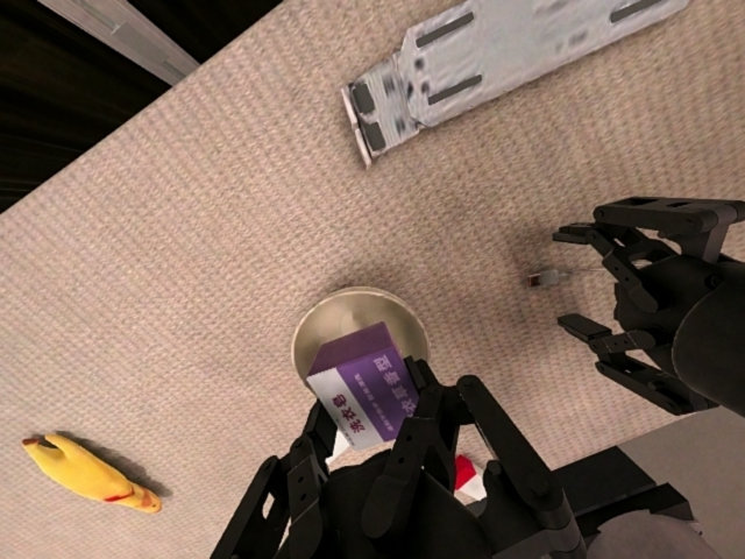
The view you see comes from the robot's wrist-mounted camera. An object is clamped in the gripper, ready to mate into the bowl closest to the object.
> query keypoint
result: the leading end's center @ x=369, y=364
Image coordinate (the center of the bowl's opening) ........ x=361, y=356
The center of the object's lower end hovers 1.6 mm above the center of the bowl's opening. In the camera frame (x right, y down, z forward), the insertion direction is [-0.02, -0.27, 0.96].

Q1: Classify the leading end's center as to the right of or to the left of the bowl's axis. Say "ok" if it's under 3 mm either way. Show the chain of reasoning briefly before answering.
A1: Leading end at x=369, y=364, bowl at x=361, y=356
Gap along the axis ≈ 1.6 mm
Pushed straight in, it lands at x=369, y=363
Its miss has a component of 8.6 px right
Scale that way ≈ 1.15 px/mm
Offset = 8.6 / 1.15 = 7.5 mm
Answer: right
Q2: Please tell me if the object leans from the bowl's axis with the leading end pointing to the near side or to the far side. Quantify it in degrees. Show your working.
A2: If it were straight, the object would be seen about 36° from end-on
It's seen about 36° from end-on
Its tail end leans 36 - 36 = 0°
Answer: 0°
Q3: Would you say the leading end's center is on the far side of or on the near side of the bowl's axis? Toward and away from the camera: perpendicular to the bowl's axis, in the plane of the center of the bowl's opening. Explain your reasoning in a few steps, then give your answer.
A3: Leading end at x=369, y=364, bowl at x=361, y=356
Gap along the axis ≈ 1.6 mm
Pushed straight in, it lands at x=369, y=363
Its miss has a component of 6.7 px to the far side
Scale that way ≈ 1.0 px/mm
Offset = 6.7 / 1.0 = 6.7 mm
Answer: far side
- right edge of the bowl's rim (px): x=427, y=357
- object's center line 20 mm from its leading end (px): x=368, y=381
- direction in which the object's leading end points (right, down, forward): [0.02, -0.27, 0.96]
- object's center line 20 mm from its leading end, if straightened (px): x=369, y=381
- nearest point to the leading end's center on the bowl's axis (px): x=360, y=358
